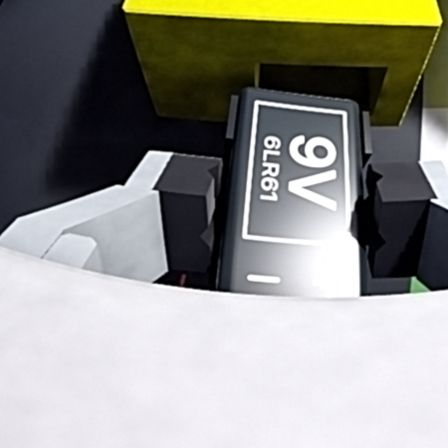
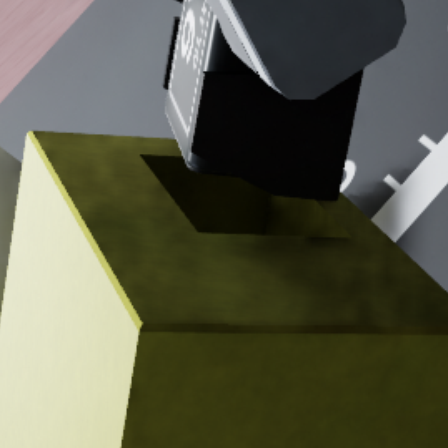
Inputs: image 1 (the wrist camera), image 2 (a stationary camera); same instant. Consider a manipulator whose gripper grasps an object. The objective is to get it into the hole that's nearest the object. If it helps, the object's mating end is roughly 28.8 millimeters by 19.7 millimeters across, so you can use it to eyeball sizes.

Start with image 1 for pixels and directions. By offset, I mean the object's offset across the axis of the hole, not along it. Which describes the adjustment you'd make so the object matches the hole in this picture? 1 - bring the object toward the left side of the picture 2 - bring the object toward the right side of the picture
2
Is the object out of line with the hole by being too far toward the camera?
Yes
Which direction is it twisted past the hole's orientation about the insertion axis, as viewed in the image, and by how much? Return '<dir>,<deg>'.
clockwise,8.0
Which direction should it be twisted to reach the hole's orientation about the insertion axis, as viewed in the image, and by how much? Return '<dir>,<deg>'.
counterclockwise,8.0
